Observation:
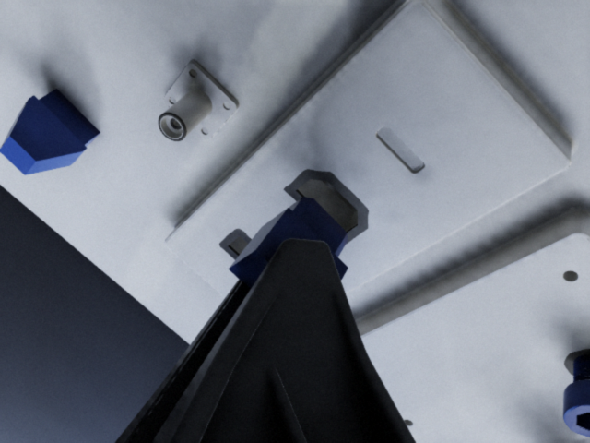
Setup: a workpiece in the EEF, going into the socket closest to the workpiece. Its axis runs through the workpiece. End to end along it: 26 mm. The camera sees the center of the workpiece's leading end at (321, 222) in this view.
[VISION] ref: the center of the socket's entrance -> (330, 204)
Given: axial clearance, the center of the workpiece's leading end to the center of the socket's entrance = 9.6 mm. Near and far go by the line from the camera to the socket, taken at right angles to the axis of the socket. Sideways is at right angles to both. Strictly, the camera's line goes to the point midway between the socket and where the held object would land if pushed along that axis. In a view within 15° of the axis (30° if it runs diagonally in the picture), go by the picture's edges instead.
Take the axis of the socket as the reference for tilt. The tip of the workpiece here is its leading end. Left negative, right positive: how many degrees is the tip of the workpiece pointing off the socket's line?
3.5°
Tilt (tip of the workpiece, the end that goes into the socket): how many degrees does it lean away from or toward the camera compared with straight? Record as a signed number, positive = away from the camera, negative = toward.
-3.8°
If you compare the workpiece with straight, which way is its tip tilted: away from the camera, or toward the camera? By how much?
Toward the camera, 3.8 degrees
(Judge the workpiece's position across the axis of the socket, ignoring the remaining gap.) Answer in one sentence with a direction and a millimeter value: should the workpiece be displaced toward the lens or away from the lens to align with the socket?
It should be displaced 1.5 mm away from the lens.
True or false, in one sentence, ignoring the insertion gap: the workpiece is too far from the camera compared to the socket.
False, it is not too far from the camera.
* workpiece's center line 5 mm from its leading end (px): (313, 233)
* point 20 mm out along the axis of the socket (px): (304, 250)
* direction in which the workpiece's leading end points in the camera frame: [0.43, -0.59, 0.68]
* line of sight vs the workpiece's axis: 45.9°
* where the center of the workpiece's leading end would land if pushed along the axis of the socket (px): (332, 201)
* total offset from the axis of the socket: 1.5 mm
